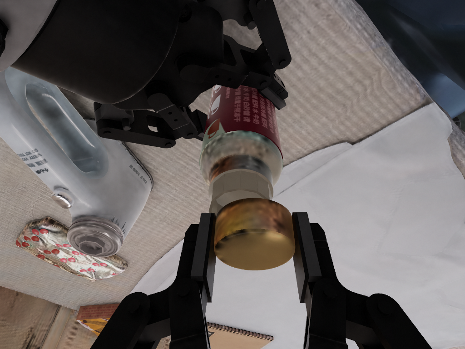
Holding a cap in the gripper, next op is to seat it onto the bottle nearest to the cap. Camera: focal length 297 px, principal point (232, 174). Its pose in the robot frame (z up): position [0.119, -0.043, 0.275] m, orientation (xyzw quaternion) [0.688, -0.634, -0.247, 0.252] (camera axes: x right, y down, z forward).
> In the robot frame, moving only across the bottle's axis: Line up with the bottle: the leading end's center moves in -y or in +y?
+y
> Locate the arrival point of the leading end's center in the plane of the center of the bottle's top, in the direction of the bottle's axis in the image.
(253, 213)
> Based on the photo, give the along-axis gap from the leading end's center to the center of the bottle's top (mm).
5.7 mm
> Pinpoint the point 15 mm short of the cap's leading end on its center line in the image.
(254, 246)
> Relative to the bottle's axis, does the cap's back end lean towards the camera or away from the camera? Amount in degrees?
away, 5 deg
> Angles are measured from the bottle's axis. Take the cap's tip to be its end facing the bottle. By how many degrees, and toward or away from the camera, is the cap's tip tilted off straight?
5 degrees, toward the camera.
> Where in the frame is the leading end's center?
(253, 221)
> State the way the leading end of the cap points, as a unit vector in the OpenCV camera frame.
[0.03, -0.73, 0.69]
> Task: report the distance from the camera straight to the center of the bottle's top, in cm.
16.3 cm
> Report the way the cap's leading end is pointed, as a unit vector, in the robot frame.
[0.09, -0.01, -1.00]
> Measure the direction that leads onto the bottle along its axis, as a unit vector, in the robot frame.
[0.00, 0.00, -1.00]
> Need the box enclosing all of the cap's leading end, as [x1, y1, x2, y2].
[215, 197, 292, 241]
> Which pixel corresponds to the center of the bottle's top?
(240, 211)
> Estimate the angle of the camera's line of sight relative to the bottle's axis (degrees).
48 deg
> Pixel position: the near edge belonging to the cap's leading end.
(253, 197)
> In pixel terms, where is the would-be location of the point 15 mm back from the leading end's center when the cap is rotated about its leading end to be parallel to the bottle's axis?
(254, 245)
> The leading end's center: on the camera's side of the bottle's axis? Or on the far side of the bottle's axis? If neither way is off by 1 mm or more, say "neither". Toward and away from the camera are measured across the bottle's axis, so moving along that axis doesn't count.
far side
